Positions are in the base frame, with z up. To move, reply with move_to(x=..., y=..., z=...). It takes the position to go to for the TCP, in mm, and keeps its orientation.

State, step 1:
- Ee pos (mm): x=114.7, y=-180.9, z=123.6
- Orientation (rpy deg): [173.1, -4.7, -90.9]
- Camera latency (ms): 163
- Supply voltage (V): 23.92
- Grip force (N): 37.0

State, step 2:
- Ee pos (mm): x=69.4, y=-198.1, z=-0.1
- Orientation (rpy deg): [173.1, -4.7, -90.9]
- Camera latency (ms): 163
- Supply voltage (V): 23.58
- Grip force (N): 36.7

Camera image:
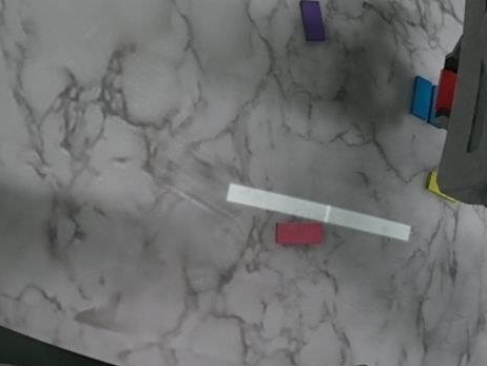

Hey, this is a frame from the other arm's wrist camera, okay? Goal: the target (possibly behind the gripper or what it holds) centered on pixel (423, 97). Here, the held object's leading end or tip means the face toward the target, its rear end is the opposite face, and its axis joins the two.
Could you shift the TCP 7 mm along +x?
move_to(x=76.4, y=-198.1, z=-0.1)
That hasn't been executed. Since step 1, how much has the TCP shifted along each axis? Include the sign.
x=-45.3, y=-17.2, z=-123.7
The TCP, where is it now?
x=69.4, y=-198.1, z=-0.1
